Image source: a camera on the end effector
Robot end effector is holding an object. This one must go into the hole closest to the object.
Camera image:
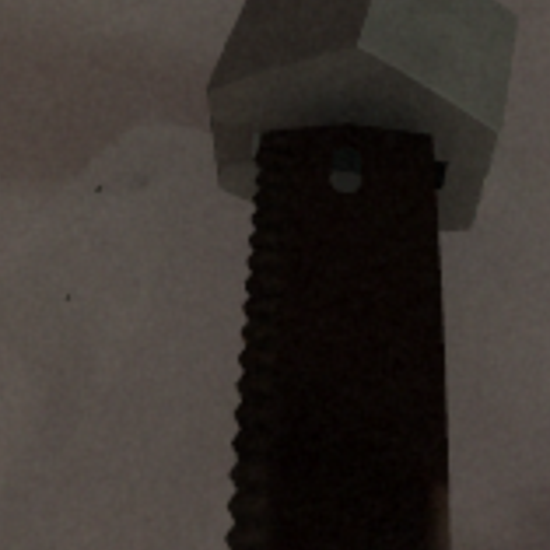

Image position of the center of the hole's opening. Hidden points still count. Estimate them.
(348, 158)
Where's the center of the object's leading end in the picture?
(347, 126)
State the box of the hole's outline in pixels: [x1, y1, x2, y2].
[251, 132, 448, 189]
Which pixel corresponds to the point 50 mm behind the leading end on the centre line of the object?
(342, 380)
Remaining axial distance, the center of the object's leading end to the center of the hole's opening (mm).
2 mm
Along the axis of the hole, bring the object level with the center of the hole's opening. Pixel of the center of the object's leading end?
(349, 120)
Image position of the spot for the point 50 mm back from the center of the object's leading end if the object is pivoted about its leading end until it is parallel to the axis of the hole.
(277, 388)
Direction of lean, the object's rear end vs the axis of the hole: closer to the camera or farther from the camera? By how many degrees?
Closer, 5.3 deg
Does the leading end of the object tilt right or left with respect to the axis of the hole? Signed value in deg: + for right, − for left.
-8.7
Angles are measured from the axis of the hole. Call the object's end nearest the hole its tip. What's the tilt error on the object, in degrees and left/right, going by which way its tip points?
8.7° left
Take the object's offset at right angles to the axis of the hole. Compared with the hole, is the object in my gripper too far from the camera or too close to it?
It's too close to the camera.
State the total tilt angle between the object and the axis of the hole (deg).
10.2 deg
